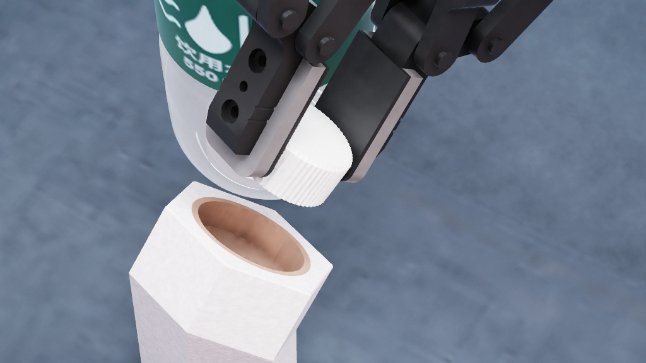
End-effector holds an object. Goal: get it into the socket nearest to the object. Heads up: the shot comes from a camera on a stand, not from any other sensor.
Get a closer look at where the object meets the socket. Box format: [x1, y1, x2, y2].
[120, 20, 420, 320]
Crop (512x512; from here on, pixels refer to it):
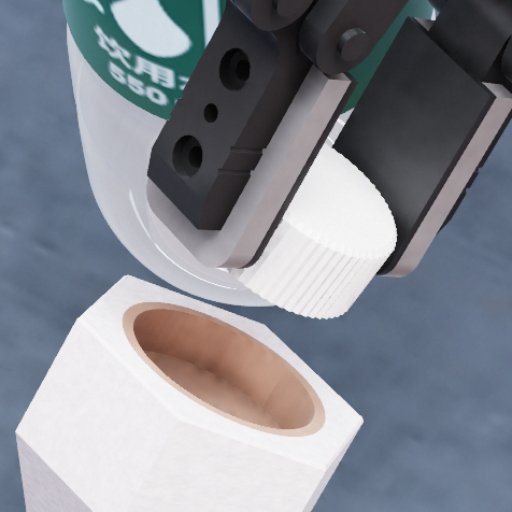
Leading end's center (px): (271, 249)
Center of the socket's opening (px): (224, 368)
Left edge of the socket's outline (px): (135, 318)
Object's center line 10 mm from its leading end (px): (305, 204)
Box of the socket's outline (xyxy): [133, 308, 314, 429]
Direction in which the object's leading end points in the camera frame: [-0.55, 0.70, 0.44]
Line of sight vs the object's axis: 63 degrees
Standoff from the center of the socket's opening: 23.4 mm
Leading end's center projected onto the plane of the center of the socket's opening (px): (203, 368)
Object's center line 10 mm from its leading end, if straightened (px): (300, 197)
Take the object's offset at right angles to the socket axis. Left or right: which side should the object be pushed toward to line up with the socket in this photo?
right
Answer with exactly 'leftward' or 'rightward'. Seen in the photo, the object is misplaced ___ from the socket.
leftward
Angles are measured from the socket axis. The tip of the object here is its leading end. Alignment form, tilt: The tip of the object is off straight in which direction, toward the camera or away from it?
The tip is off straight by 7° away from the camera.
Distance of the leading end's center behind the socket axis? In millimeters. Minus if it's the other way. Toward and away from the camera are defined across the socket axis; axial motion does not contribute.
-4.6
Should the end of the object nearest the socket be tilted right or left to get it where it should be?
right
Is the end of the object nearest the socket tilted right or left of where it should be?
left
